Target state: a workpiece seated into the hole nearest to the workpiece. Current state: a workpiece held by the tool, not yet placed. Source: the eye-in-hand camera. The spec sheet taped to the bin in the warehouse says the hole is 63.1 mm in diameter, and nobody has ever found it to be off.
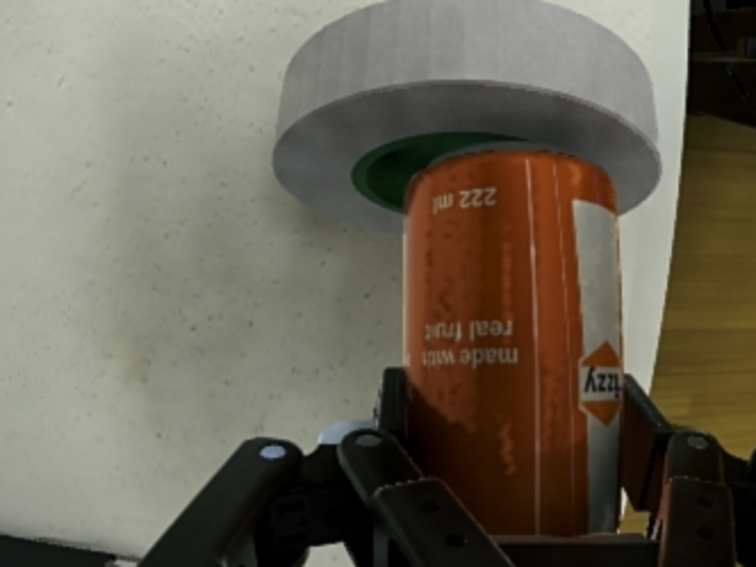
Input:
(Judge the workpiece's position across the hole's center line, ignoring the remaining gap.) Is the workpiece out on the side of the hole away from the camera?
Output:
No

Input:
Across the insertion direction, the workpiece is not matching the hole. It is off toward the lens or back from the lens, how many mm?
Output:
Toward the lens, 21.3 mm.

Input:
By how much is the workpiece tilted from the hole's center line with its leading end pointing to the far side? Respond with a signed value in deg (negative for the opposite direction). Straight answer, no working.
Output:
-4

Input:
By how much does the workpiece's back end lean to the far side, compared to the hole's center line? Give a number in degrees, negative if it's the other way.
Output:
4

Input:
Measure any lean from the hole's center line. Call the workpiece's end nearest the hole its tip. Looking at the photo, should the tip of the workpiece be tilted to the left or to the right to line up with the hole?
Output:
To the right.

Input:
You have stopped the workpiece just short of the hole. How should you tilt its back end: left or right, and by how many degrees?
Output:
Left, 2°
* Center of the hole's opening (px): (466, 184)
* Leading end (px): (509, 172)
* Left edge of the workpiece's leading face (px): (422, 174)
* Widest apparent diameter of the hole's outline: 203 px
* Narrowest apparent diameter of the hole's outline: 79 px
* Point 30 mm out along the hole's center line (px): (464, 277)
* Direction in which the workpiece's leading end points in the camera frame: [0.01, -1.00, 0.09]
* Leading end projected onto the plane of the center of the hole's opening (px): (509, 156)
